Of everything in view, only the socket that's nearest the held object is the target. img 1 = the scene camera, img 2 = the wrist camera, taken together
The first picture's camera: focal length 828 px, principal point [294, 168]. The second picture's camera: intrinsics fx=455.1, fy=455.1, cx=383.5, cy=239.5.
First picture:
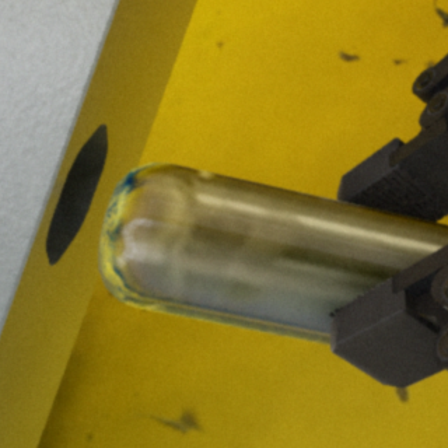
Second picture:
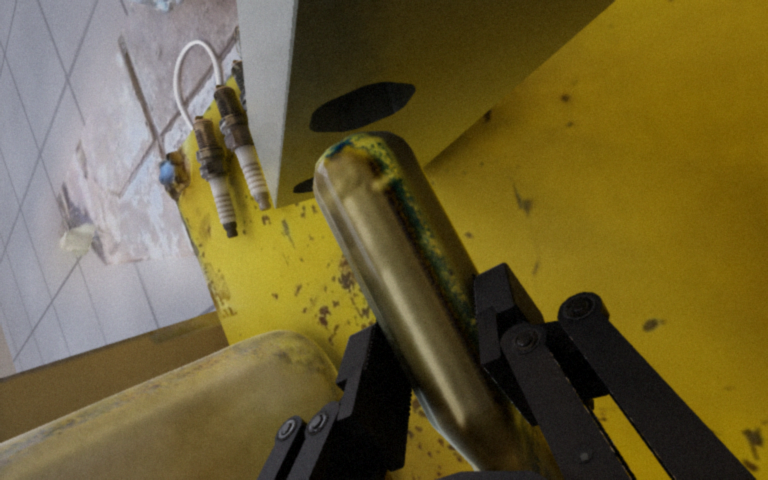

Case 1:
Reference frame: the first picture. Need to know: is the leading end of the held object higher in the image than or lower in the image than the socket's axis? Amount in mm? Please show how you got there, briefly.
Leading end at [104, 224], socket at [78, 194]
Gap along the axis ≈ 7.8 mm
Pushed straight in, it lands at [65, 210]
Its miss has a component of 19.4 px toward the bottom of the picture
Scale that way ≈ 5.26 px/mm
Offset = 19.4 / 5.26 = 3.7 mm
Answer: Lower, 3.7 mm
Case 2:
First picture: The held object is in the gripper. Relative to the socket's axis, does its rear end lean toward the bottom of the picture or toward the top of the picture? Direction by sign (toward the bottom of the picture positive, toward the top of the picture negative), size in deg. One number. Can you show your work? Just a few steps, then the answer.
Leading end at [104, 224]
30 mm back along its center line: [259, 257]
If it were straight, that would be at [254, 278]
The difference has a component of 22.3 px toward the top of the picture
At about 5.28 px/mm, that's 22.3 / 5.28 = 4.2 mm
Its rear end leans asin(4.2 / 30) = 8° that way, so its leading end points toward the bottom of the picture
Answer: -8
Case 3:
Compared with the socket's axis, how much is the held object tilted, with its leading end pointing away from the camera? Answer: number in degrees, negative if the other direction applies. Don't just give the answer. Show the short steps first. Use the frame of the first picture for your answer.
If it were straight, the held object would be seen about 80° from end-on
It's seen about 86° from end-on
Its rear end leans 86 - 80 = 6° further from the camera, so its leading end points nearer to the camera
Answer: -6
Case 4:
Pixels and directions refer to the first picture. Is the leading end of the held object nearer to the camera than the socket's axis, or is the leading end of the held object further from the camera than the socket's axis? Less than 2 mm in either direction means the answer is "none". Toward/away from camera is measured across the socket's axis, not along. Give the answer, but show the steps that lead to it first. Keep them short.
The first picture: leading end at [104, 224], socket at [78, 194]
The second picture: leading end at [347, 146], socket at [362, 109]
Let g be the gap along the axis, d the offset away from the first picture's camera, and s the offset downward in the first picture
s ≈ 3.7 mm
In the first picture it looks 6.4 mm out along the axis: 0.98 g + 0.21 d = 6.4
In the second picture it looks -6.6 mm across the axis (right is positive): 0.88 d - 0.47 s = -6.6
Solving: g = 7.7 mm, d = -5.5 mm
Answer: Nearer
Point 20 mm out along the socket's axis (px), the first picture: [175, 229]
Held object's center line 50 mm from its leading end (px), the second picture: [437, 318]
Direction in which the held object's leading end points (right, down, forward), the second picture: [-0.45, -0.88, 0.14]
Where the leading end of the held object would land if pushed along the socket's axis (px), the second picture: [338, 118]
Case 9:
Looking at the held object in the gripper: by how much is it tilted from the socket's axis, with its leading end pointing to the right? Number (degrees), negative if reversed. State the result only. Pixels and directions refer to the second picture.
-9
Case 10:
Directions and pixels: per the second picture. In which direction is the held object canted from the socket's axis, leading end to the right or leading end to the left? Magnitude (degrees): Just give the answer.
Left, 9°
